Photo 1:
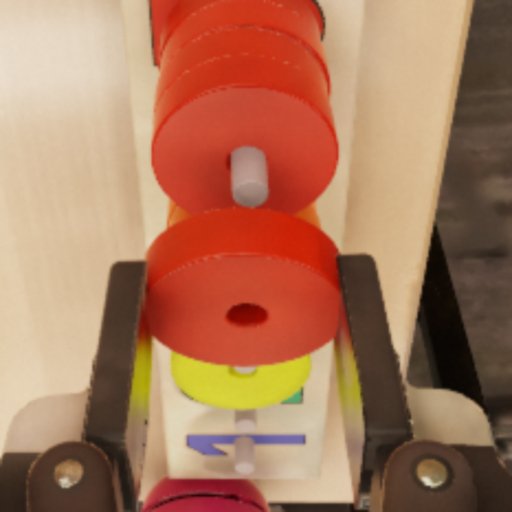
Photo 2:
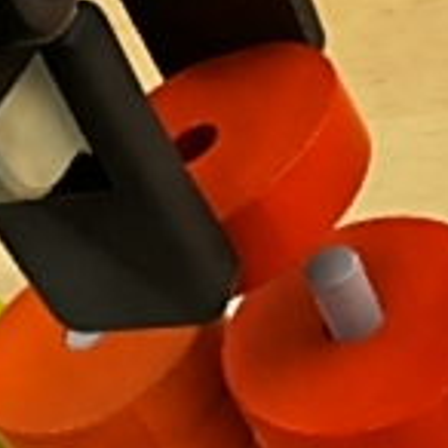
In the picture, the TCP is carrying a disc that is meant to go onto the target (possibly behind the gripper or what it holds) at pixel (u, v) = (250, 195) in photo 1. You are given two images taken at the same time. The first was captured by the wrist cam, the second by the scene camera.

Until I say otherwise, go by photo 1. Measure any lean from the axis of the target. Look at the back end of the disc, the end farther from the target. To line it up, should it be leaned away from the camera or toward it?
Toward it

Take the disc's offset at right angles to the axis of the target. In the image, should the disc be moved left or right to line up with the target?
Right

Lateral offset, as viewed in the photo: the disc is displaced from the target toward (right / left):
Left

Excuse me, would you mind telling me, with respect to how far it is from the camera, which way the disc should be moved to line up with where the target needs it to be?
Nearer the camera

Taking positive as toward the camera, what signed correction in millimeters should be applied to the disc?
+9.8 mm
